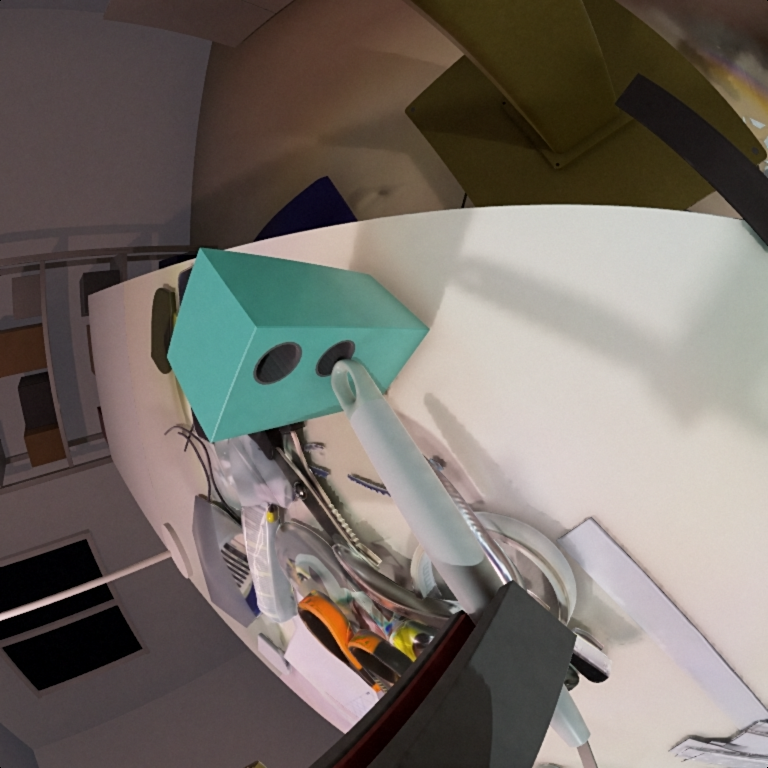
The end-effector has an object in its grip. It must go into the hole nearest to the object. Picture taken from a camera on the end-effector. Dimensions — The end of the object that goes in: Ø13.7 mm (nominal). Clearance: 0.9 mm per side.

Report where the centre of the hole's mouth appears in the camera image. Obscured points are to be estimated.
[335, 358]
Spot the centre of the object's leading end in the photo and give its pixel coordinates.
[340, 364]
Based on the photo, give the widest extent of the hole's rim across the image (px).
44
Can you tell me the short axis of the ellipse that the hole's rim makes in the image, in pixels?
21
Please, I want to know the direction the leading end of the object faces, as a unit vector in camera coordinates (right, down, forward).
[-0.45, -0.66, 0.60]
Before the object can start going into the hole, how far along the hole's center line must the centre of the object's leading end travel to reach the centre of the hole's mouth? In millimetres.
2.0 mm
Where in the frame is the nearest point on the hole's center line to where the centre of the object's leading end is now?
[339, 362]
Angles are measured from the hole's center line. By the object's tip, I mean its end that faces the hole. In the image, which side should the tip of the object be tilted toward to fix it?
Left
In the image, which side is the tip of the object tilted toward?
Right
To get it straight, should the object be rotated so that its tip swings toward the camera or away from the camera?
Toward the camera
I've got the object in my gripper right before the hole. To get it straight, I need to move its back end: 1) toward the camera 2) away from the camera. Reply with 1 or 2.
2
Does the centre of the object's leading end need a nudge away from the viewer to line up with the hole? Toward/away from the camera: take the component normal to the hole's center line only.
No
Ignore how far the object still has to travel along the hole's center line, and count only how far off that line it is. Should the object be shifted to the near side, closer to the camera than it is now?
Yes
